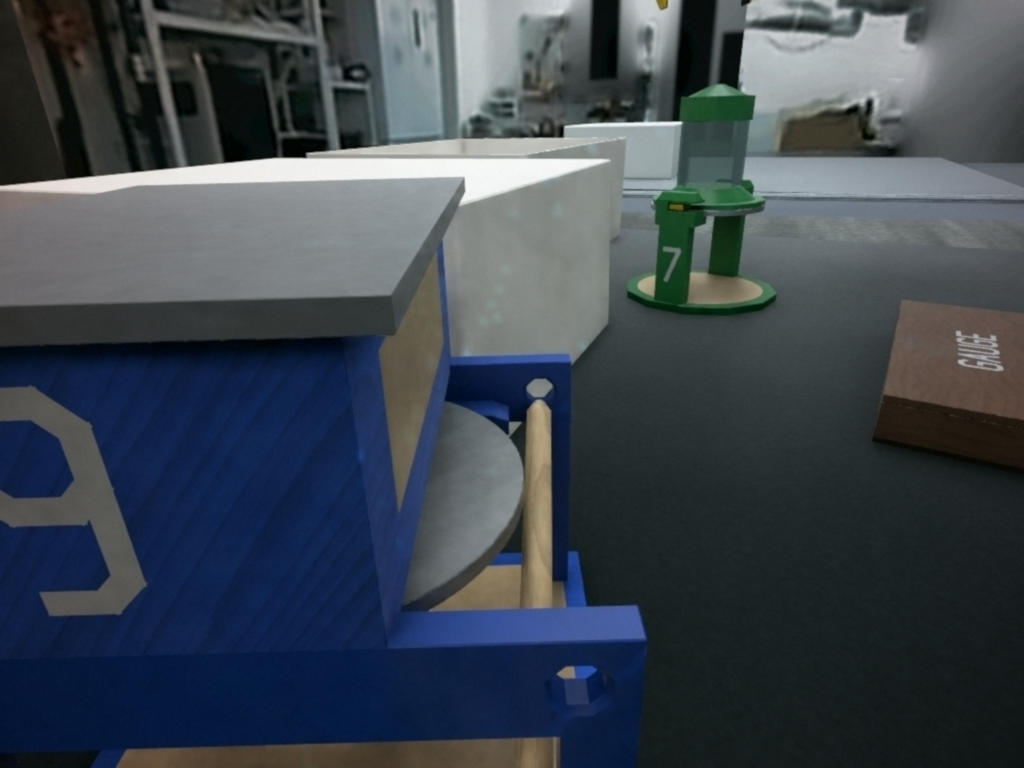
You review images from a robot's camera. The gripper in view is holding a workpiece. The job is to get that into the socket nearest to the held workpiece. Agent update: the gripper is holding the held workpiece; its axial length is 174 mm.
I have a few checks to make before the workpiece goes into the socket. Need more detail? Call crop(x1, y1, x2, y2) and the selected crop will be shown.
crop(480, 340, 610, 470)
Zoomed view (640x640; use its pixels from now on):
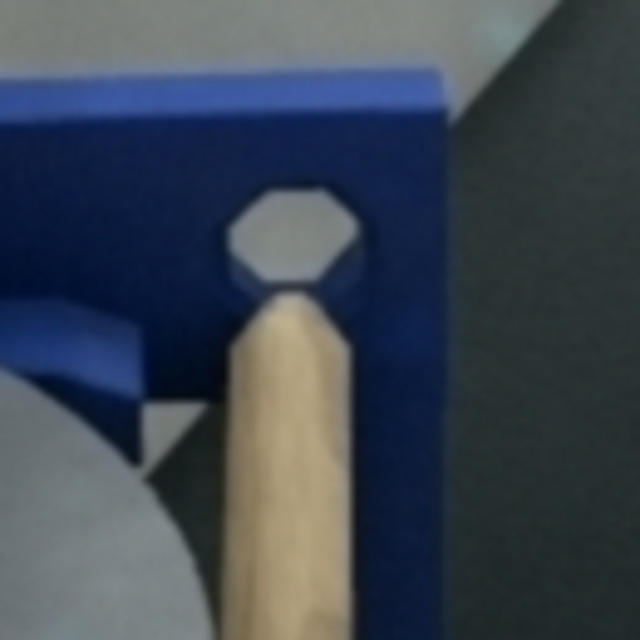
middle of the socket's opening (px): [297, 258]
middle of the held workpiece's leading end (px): [291, 309]
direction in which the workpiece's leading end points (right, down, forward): [0.04, -0.63, 0.78]
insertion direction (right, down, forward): [-0.01, -0.42, 0.91]
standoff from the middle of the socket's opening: 2.6 mm
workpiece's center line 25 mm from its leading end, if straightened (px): [312, 485]
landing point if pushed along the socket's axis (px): [289, 293]
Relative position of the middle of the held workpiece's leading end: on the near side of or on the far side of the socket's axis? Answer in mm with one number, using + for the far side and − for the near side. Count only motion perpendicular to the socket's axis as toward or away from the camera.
+2.7
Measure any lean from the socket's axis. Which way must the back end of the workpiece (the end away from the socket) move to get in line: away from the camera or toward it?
Toward it
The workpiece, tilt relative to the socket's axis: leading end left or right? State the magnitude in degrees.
right, 5°
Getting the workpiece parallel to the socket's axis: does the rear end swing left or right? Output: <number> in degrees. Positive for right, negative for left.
+5
